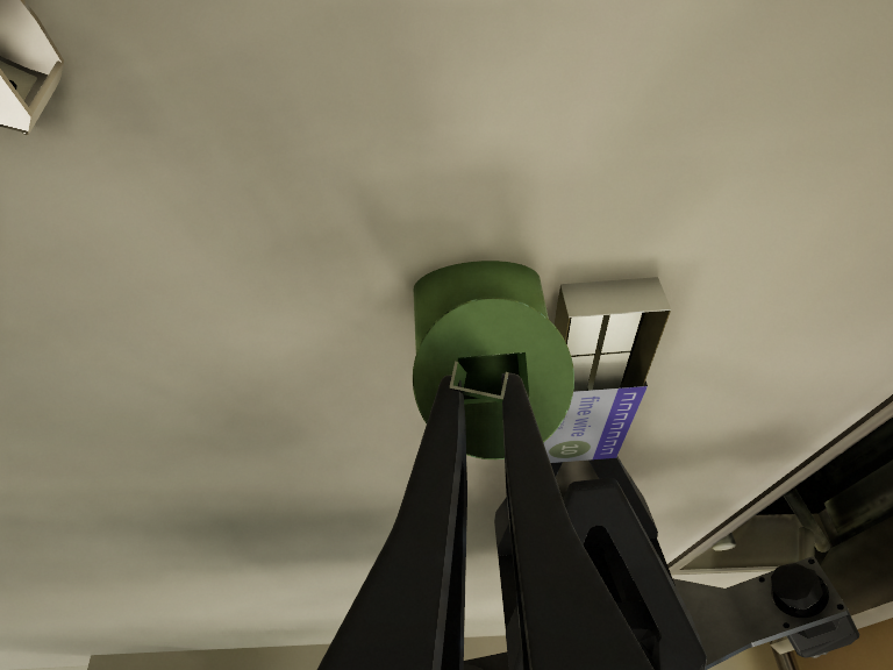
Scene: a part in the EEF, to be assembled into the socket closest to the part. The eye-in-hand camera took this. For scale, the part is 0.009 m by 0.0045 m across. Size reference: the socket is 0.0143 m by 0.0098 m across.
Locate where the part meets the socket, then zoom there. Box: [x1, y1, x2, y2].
[400, 330, 550, 480]
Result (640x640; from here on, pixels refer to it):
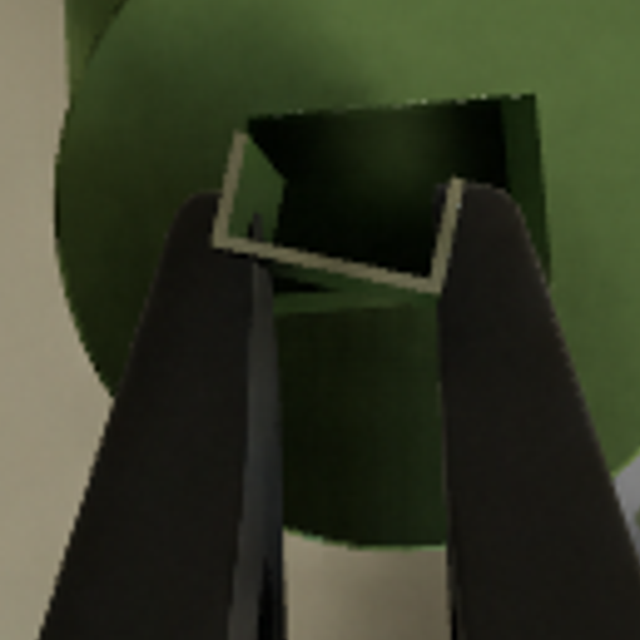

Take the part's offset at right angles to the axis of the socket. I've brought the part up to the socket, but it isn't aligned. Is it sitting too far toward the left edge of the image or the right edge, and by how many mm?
The left edge, 2.3 mm

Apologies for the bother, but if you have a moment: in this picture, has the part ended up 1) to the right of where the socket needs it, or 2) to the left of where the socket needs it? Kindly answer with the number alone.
2

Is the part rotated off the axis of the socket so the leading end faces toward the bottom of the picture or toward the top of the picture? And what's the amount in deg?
5 degrees down

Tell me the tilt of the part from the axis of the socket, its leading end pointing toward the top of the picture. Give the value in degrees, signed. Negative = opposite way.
-5

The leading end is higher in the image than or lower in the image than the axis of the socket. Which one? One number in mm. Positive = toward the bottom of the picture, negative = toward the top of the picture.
1.9

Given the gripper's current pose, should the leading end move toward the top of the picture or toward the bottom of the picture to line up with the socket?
up

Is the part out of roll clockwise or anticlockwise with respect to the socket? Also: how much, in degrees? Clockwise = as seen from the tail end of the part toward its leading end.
17 degrees clockwise

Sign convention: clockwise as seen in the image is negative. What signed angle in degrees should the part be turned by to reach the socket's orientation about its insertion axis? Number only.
17

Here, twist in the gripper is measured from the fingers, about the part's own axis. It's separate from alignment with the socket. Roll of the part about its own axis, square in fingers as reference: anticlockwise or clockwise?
clockwise

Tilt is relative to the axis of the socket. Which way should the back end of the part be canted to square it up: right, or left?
It should be canted right.

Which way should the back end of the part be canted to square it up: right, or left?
It should be canted right.
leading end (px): (356, 244)
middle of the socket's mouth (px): (399, 204)
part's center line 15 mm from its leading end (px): (345, 227)
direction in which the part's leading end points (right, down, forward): [0.09, 0.14, 0.99]

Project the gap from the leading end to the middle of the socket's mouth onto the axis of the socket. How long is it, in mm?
Unclear from nearly end-on: about 0 to 8 mm. A side view would settle it.
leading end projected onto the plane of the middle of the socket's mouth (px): (353, 242)
